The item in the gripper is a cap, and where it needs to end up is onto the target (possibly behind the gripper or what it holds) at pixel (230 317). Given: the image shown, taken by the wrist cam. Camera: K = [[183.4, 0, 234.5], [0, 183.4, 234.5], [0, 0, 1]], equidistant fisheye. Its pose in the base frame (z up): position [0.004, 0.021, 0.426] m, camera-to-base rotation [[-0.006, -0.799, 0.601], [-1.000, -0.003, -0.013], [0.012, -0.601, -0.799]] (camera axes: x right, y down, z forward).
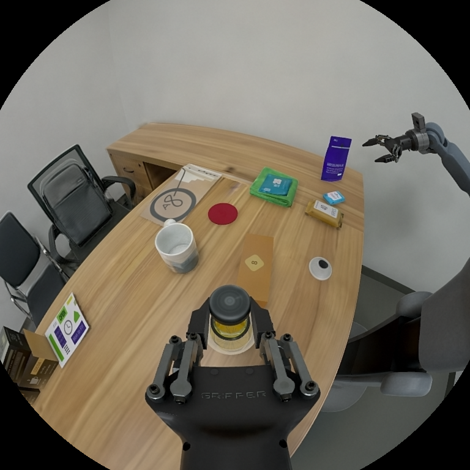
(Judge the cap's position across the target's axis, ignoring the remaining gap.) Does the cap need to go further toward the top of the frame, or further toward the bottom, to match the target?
Further toward the bottom

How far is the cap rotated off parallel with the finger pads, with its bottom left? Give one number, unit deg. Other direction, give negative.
-0.2

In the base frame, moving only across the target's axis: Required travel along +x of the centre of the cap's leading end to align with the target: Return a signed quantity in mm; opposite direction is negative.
-10.2

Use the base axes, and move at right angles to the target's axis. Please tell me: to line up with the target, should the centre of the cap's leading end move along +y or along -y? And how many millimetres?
-y, 0.4 mm

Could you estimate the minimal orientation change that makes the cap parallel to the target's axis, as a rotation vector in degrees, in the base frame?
[0, -11, 0]

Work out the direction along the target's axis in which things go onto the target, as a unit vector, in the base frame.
[0.00, 0.00, -1.00]

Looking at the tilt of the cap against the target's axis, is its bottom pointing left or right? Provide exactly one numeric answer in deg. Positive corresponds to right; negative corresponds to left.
+0.1

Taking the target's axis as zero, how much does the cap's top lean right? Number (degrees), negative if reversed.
-0.1
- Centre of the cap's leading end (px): (229, 307)
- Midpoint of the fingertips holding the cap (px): (229, 298)
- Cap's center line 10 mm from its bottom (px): (229, 302)
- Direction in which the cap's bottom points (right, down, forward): [-0.01, 0.75, 0.66]
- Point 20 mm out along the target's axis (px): (230, 313)

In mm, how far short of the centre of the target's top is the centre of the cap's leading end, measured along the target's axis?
Hard to tell from nearly end-on: about 0 to 12 mm. A look from the side would help.
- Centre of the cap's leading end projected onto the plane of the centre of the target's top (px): (230, 308)
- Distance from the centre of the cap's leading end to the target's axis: 10.2 mm
